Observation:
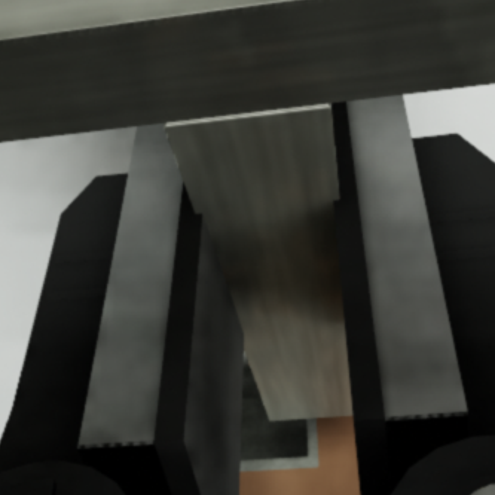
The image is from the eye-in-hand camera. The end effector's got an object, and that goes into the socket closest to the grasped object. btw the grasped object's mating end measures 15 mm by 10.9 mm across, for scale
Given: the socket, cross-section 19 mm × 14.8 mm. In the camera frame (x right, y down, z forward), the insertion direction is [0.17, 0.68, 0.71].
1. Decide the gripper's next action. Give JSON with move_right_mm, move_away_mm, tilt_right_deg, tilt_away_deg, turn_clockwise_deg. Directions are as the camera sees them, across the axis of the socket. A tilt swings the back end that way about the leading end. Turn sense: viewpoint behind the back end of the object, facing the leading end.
{"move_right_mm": -8.6, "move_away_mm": 0.2, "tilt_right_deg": 2, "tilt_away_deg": 15, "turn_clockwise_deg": 0}
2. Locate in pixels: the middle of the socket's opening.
[248, 396]
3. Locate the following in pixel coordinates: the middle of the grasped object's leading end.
[310, 361]
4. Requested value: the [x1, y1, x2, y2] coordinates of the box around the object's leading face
[264, 303, 360, 422]
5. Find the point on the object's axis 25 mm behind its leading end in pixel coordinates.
[291, 267]
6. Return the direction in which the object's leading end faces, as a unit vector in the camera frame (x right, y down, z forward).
[0.17, 0.46, 0.87]
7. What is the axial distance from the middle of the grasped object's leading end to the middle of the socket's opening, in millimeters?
5.1
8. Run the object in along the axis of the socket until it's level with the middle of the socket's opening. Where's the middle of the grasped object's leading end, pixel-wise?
[314, 386]
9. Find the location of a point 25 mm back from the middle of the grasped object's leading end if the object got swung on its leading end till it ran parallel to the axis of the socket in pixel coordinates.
[289, 215]
